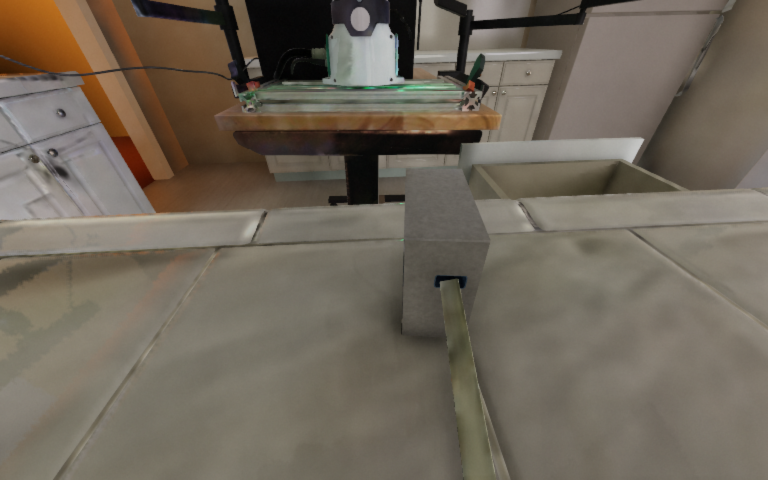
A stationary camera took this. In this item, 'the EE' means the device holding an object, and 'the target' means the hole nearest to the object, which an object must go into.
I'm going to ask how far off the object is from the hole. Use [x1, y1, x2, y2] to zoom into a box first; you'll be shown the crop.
[380, 240, 520, 380]
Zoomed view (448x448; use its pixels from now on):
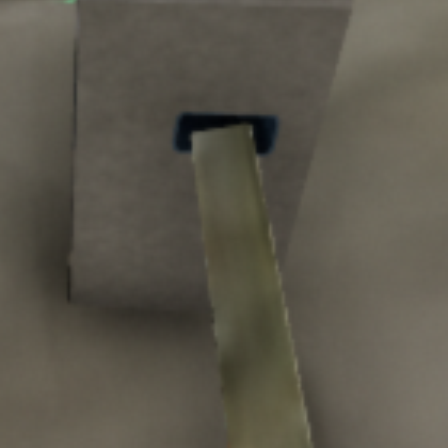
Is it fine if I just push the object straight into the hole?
Not yet. Swing the object's rear end 5° towards the camera, pivoting on its leading end. Twist it 18° clockwise, as seen from its rear end. Shift the object 4 mm away from the camera. Then push it straight in.
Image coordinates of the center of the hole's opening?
(225, 134)
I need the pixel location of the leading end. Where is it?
(221, 132)
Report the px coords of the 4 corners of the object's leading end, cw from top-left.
(189, 133), (250, 122), (252, 132), (193, 142)
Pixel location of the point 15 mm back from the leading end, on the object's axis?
(245, 289)
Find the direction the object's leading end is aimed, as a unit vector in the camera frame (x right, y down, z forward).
[0.06, -0.66, 0.75]
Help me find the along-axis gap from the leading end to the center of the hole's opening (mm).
3
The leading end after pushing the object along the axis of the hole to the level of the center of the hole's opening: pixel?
(216, 106)
